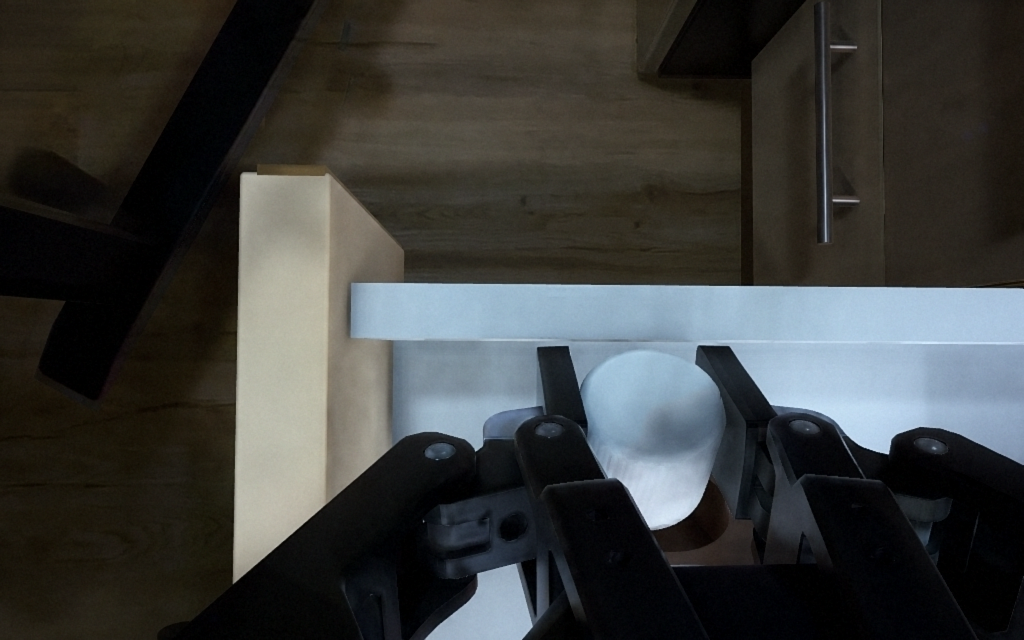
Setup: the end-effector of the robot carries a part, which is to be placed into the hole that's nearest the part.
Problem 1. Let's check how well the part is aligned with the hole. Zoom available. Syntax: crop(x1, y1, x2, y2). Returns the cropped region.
crop(410, 250, 730, 570)
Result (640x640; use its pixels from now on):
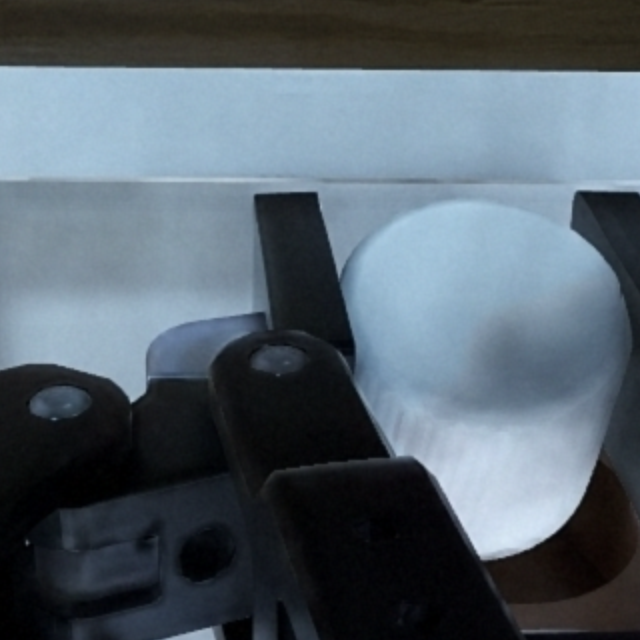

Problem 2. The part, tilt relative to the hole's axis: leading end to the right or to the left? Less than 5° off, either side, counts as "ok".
ok

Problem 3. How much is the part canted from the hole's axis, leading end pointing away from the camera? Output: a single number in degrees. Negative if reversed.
18
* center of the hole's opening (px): [495, 502]
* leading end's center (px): [451, 435]
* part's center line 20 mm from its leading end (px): [472, 318]
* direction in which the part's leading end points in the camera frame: [0.00, 0.73, 0.68]
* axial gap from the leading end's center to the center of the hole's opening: 8.4 mm
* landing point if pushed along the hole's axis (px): [445, 497]
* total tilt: 18°
